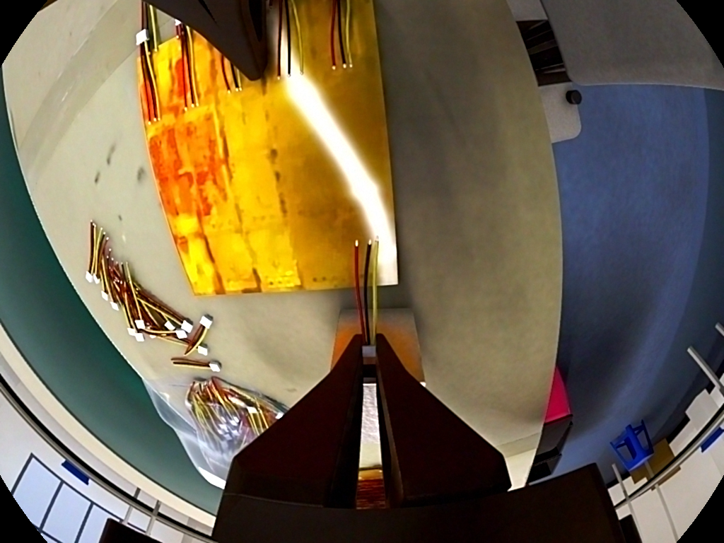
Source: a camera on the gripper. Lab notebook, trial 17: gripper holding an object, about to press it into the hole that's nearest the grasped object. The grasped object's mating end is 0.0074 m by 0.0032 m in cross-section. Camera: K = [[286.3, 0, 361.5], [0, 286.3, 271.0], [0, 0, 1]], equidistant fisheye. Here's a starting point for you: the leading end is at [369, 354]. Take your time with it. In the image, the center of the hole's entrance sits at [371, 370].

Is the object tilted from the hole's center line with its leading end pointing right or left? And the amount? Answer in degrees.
0.4° left
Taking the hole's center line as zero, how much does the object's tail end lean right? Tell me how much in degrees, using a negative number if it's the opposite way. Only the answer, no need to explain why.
0.4
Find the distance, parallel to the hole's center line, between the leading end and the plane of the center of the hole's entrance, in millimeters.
5.4 mm
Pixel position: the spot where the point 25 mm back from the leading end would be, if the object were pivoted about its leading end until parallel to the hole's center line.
[367, 305]
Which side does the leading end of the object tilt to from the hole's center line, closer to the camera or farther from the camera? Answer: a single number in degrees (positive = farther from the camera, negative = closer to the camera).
0.9
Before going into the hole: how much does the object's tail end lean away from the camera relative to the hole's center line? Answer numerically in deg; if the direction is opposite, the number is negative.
-0.9
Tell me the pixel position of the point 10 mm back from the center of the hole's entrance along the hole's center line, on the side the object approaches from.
[370, 353]
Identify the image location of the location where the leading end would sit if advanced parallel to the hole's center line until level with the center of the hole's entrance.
[369, 363]
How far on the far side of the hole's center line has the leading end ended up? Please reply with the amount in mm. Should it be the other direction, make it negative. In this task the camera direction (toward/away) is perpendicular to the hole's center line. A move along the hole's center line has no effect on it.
4.0
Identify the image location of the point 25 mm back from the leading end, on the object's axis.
[367, 306]
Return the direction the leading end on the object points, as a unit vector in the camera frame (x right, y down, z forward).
[0.04, 0.87, 0.49]
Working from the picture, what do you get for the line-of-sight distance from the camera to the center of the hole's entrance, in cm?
12.0 cm
